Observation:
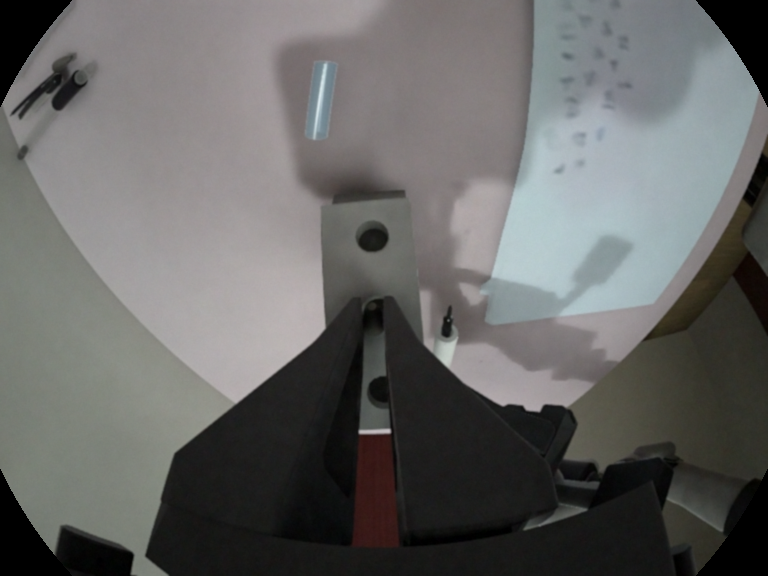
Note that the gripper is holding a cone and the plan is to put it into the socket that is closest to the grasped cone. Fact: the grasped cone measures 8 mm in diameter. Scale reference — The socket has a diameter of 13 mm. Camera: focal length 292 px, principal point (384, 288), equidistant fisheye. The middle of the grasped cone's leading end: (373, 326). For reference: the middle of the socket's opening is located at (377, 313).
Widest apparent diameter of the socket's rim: 35 px
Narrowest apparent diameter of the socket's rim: 35 px
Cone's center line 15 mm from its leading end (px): (371, 307)
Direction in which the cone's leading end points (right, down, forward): [0.01, 0.51, 0.86]
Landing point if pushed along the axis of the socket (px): (374, 326)
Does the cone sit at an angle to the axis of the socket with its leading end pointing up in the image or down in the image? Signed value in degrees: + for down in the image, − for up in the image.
23
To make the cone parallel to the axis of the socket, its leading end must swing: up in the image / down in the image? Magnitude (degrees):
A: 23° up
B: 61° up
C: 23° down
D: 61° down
A
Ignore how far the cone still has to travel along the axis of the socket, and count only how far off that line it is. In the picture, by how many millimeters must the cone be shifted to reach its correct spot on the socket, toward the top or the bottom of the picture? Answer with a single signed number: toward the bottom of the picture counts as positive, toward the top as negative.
-4.8 mm
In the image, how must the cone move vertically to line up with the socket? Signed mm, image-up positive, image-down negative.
+4.8 mm
